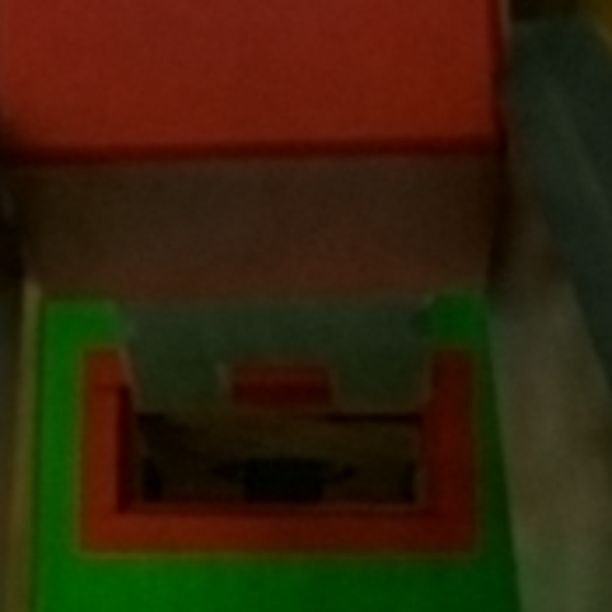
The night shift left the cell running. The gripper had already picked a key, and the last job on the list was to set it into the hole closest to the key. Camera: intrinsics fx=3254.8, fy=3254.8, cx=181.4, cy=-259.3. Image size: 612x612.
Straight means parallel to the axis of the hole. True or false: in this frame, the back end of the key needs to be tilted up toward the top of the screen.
False
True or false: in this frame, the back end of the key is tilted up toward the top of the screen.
True
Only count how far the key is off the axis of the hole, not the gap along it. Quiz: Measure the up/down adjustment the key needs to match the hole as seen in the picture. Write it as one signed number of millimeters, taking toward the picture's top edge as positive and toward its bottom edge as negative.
-2 mm
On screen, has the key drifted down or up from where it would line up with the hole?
Up
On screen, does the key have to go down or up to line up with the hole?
Down
